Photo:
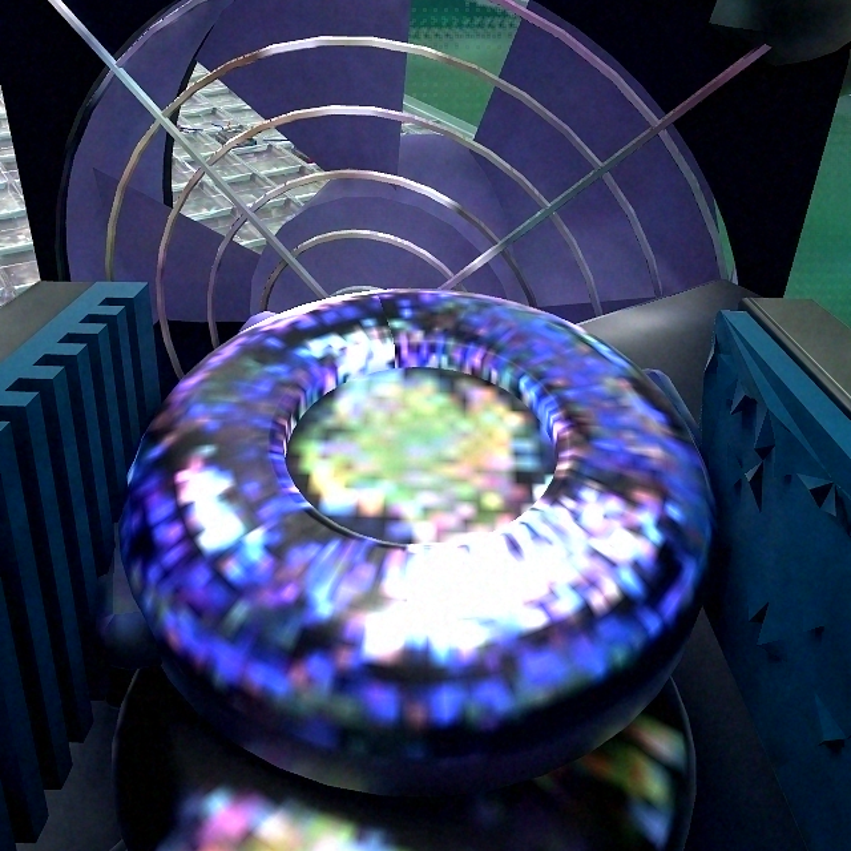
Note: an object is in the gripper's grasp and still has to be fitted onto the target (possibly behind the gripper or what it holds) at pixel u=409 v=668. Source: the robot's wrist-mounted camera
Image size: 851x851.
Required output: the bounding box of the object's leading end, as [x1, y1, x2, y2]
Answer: [137, 358, 697, 806]

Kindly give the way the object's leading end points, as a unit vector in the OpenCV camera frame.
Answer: [-0.02, 0.71, 0.70]

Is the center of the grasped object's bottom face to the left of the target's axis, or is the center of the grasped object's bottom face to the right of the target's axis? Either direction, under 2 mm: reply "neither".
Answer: neither

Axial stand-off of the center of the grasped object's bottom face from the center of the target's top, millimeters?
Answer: 5 mm

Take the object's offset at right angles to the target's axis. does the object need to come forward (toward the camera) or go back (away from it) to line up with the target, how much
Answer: forward, 10 mm

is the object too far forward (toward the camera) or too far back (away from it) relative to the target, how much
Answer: too far back, 10 mm

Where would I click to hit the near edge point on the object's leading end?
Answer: (407, 807)

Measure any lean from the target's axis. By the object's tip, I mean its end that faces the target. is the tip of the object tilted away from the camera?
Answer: yes

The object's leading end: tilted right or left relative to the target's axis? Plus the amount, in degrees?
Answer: 1 degree right

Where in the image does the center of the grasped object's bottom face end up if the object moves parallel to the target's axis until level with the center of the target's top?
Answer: (416, 580)

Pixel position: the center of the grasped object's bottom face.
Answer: (418, 536)

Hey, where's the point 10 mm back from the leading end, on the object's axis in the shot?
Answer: (420, 451)

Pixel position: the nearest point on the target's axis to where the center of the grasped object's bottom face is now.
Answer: (411, 622)
